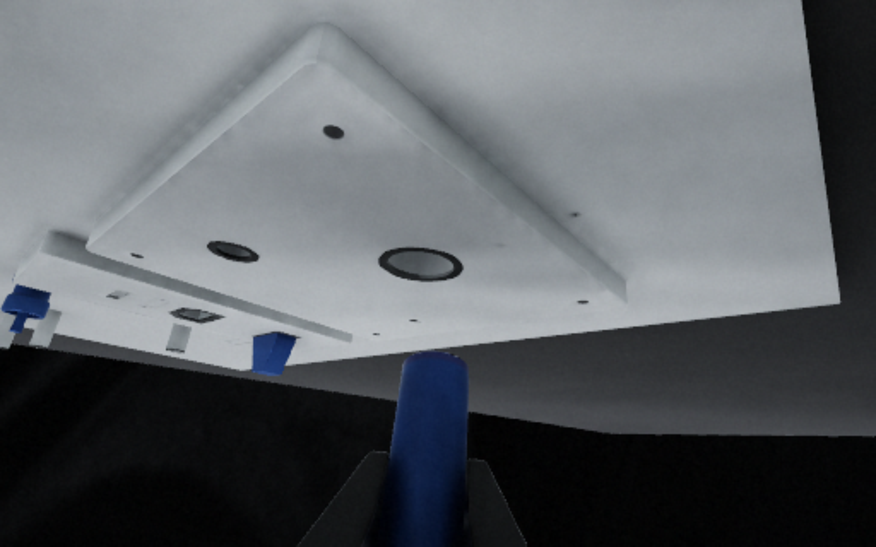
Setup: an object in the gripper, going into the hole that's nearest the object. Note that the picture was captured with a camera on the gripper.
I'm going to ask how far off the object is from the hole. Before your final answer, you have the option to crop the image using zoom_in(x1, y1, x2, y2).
zoom_in(220, 157, 610, 547)
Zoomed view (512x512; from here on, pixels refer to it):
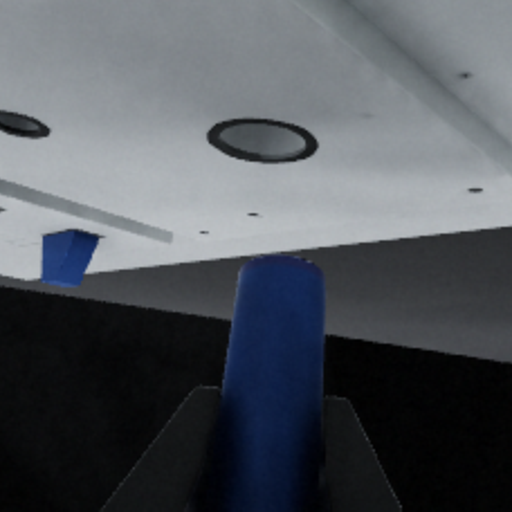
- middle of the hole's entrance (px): (262, 142)
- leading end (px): (282, 276)
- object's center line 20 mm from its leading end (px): (273, 385)
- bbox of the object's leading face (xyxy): [239, 252, 326, 296]
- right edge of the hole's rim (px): (306, 146)
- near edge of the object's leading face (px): (286, 253)
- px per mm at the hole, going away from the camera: 2.0
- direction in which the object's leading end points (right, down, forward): [0.08, -0.75, 0.66]
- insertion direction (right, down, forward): [0.08, -0.92, 0.37]

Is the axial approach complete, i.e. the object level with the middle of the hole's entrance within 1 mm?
no
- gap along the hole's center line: 25.1 mm
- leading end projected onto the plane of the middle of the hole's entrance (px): (293, 150)
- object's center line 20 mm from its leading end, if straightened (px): (273, 392)

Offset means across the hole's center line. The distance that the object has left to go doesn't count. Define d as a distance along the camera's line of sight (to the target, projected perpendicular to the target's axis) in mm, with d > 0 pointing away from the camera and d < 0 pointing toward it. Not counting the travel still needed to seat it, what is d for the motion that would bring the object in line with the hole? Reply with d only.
-2.8

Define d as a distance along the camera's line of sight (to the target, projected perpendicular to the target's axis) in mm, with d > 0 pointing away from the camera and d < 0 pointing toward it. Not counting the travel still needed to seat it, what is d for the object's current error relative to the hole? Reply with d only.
2.8

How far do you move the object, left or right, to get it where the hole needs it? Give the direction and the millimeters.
6.2 mm left

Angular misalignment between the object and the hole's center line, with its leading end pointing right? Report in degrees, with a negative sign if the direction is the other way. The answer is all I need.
1

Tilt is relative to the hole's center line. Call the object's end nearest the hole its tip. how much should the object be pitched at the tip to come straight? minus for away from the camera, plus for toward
+19°

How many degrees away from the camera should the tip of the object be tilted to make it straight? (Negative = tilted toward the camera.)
-19°
